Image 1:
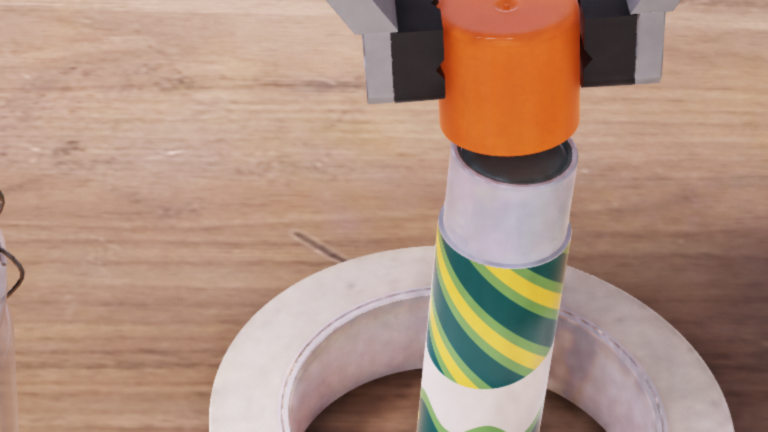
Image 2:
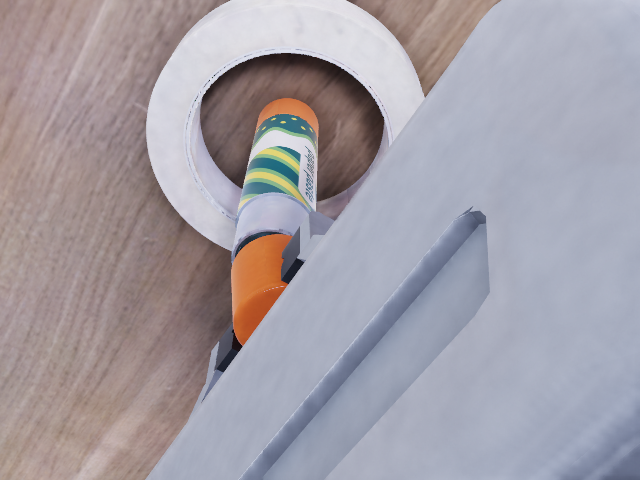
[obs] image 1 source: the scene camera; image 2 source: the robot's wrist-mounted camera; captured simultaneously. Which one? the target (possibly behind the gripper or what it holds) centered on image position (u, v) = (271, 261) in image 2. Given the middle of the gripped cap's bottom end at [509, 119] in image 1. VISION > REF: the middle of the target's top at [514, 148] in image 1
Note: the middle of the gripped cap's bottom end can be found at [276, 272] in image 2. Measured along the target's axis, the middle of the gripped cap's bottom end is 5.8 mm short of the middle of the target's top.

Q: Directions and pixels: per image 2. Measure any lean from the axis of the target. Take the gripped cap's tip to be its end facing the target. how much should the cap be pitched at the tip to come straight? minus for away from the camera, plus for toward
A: +4°

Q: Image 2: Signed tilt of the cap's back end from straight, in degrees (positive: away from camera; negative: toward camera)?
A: -4°

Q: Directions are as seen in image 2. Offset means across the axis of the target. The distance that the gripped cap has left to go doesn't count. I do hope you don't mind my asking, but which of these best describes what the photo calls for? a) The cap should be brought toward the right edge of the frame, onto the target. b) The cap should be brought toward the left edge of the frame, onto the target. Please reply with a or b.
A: b

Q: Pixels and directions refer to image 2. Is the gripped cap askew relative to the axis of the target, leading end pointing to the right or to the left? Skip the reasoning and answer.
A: Left

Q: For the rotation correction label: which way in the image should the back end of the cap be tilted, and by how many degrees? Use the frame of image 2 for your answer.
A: Left, 8°

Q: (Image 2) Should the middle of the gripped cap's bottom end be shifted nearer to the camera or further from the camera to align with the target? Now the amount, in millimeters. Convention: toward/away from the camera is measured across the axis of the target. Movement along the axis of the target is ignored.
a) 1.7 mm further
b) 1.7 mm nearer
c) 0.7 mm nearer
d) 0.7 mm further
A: d
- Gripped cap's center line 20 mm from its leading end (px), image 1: [507, 25]
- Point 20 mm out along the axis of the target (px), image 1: [526, 61]
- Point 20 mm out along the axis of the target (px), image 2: [265, 304]
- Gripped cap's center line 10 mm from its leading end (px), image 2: [278, 292]
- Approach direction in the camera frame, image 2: [0.01, -0.57, 0.82]
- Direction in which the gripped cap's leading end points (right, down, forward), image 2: [-0.13, -0.53, 0.84]
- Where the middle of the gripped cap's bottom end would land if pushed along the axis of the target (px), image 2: [277, 260]
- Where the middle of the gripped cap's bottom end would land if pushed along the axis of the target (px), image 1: [506, 143]

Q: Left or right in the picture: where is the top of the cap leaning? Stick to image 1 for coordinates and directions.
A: Left

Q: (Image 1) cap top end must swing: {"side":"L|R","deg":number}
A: {"side":"R","deg":8}
